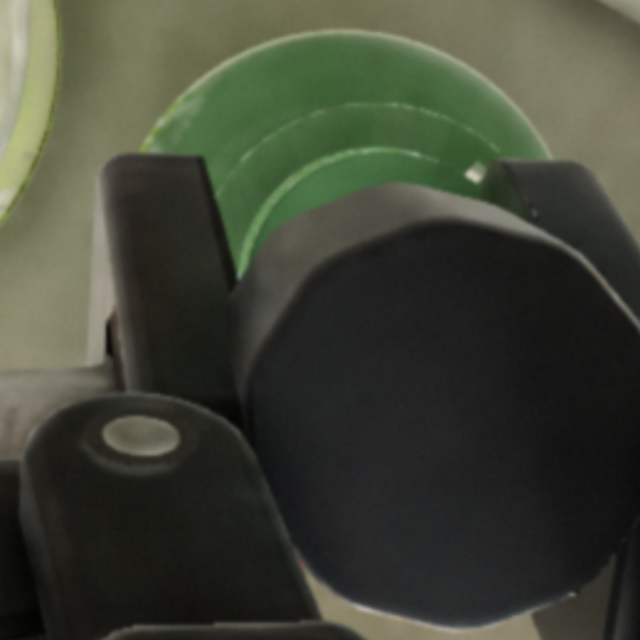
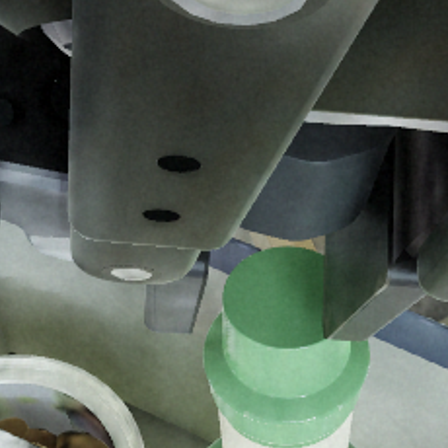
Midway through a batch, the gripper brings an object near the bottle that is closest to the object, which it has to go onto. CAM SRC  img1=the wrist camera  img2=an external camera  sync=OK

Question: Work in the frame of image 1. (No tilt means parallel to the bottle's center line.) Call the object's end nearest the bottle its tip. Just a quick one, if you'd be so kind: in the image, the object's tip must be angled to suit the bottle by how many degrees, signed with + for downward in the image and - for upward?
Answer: +8°
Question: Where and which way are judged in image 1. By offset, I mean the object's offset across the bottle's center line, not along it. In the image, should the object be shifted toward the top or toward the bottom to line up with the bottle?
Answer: Toward the top
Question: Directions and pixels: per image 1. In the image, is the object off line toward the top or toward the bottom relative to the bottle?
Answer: Toward the bottom
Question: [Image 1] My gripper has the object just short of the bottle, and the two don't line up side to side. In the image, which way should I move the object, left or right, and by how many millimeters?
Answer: Right, 0.7 mm
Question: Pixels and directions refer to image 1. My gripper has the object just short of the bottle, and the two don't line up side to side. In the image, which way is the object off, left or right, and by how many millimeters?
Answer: Left, 0.7 mm
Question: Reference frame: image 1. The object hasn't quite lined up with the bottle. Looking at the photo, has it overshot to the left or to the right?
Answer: It has overshot to the left.
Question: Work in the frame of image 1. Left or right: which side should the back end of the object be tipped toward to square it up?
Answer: Left
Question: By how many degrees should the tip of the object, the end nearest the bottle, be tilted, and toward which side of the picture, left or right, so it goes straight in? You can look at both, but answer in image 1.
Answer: 7° to the right
